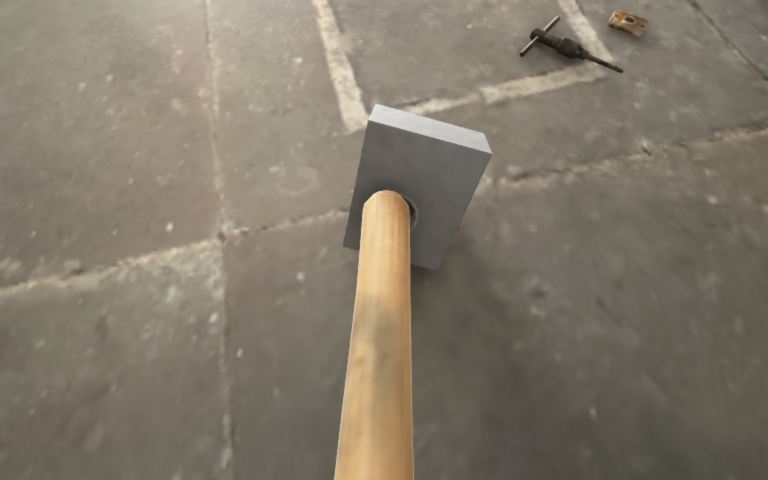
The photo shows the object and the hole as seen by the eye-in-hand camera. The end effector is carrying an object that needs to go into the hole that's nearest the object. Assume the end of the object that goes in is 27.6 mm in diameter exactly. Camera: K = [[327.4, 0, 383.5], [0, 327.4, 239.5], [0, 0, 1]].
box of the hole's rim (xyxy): [366, 194, 415, 236]
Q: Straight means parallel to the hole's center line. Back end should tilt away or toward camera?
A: toward
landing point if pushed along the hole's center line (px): (386, 200)
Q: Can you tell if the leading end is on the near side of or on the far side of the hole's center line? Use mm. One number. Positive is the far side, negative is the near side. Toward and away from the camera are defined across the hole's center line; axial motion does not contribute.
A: -10.4
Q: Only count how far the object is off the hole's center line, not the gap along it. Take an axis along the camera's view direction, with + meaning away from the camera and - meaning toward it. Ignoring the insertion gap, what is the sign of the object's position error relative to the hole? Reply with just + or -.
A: -
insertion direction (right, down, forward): [0.11, -0.60, 0.79]
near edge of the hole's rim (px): (394, 194)
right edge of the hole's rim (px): (415, 220)
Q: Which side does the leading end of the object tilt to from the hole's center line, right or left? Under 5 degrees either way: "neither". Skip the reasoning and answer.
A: left
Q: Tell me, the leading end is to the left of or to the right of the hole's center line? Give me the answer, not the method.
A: left
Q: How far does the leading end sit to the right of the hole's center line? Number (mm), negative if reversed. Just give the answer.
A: -4.2
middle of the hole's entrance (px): (390, 215)
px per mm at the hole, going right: 1.6
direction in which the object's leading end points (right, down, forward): [0.00, -0.74, 0.67]
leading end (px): (386, 204)
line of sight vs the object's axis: 41 degrees
